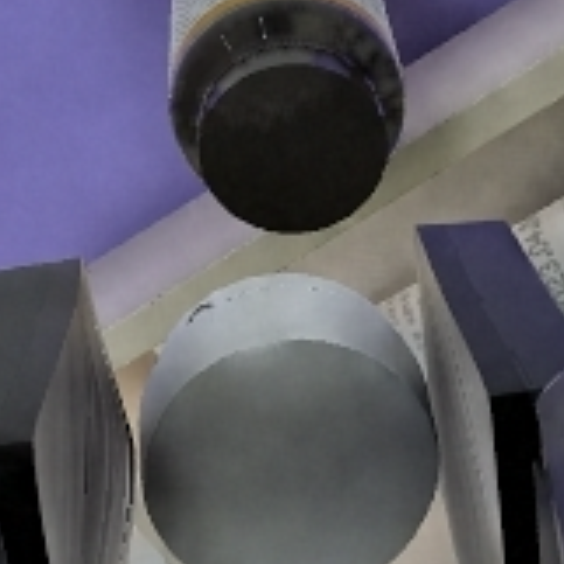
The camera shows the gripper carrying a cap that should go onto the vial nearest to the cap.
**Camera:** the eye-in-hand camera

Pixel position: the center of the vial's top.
x=294, y=151
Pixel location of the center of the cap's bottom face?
x=282, y=394
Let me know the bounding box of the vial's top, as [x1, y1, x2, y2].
[199, 64, 386, 233]
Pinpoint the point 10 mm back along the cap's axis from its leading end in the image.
x=290, y=453
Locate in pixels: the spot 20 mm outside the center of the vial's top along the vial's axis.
x=305, y=250
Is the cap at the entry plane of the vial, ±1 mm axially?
no
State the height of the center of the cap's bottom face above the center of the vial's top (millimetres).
35.7
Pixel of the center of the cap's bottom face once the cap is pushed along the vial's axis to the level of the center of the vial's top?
x=266, y=191
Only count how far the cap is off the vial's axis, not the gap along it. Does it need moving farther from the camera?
No.
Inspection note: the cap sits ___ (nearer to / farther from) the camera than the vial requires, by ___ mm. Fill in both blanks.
Farther from, 4.0 mm
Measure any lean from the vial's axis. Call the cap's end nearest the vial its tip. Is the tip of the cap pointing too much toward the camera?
No
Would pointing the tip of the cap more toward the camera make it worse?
No
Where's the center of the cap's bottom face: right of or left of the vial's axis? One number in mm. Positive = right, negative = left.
-3.0
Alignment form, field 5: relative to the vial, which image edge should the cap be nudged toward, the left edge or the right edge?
Right edge
